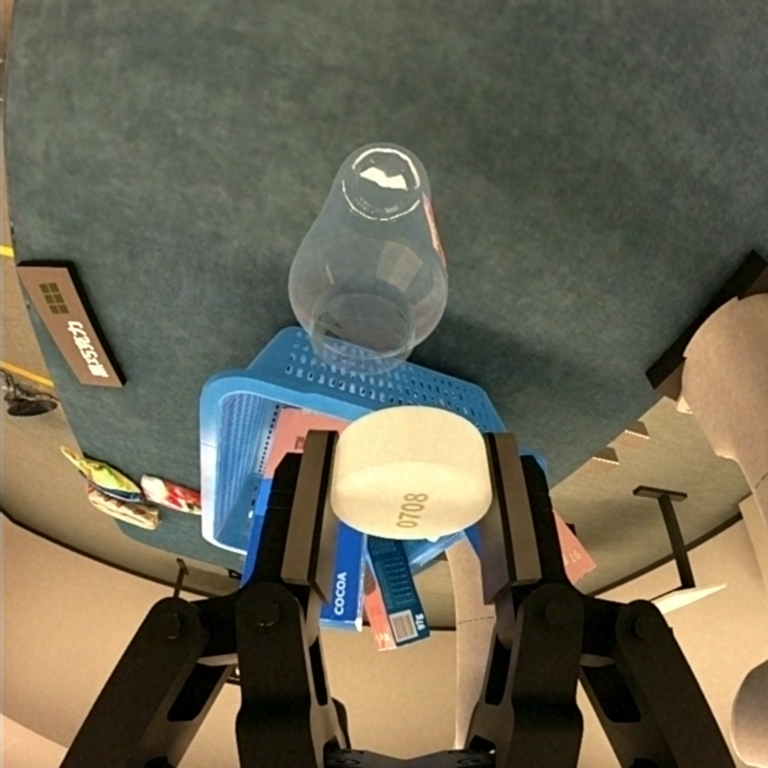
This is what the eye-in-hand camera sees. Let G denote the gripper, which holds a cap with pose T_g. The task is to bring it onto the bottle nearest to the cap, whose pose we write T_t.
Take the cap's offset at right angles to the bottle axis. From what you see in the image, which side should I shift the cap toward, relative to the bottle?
The left

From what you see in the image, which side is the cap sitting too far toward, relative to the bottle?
The right
